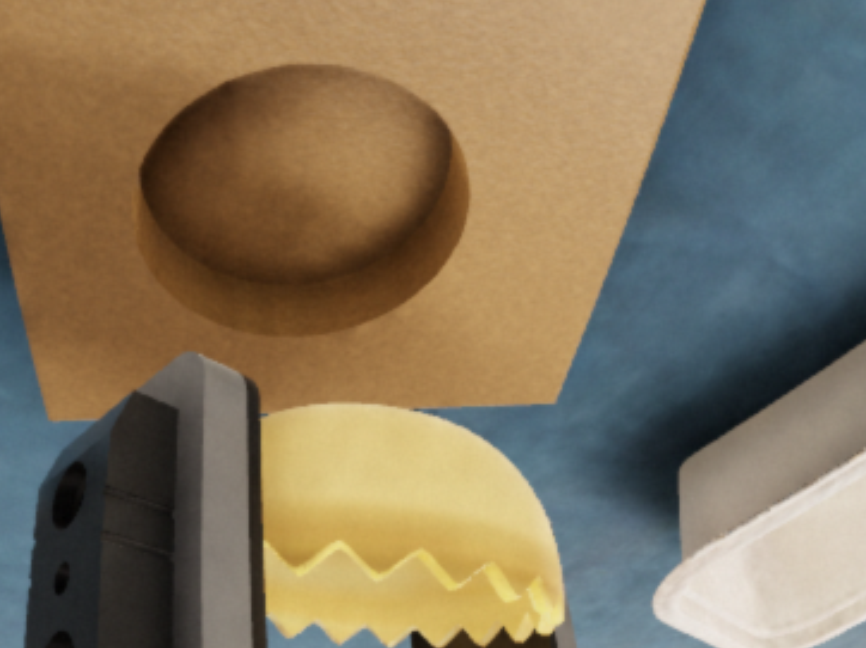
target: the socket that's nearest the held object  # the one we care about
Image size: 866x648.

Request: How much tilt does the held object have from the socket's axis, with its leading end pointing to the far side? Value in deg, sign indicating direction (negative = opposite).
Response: -16
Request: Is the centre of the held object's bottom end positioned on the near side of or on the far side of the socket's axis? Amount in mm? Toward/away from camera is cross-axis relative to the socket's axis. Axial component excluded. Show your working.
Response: Leading end at [368, 442], socket at [302, 216]
Gap along the axis ≈ 37.1 mm
Pushed straight in, it lands at [334, 247]
Its miss has a component of 36.1 px to the far side
Scale that way ≈ 5.3 px/mm
Offset = 36.1 / 5.3 = 6.8 mm
Final answer: Far side, 6.8 mm
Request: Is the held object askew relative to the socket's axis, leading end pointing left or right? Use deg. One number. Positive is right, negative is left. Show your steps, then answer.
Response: Leading end at [368, 442]
20 mm back along its center line: [354, 606]
If it were straight, that would be at [394, 588]
The difference has a component of 42.0 px left
At about 9.1 px/mm, that's 42.0 / 9.1 = 4.6 mm
Its rear end leans asin(4.6 / 20) = 13° that way, so its leading end points right
Final answer: +13
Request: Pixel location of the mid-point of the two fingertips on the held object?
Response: [345, 506]
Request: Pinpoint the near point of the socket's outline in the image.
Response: [278, 66]
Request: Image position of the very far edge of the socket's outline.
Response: [322, 334]
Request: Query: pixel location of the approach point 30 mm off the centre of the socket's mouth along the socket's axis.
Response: [323, 366]
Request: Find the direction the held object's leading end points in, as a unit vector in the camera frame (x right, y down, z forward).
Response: [0.07, -0.91, 0.40]
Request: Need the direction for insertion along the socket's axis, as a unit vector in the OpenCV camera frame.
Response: [-0.15, -0.76, 0.63]
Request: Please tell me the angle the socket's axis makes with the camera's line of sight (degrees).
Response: 37°
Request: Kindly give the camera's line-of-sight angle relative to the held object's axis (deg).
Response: 69°
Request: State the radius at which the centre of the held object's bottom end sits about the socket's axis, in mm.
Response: 7.8 mm
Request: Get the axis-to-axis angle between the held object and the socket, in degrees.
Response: 20°
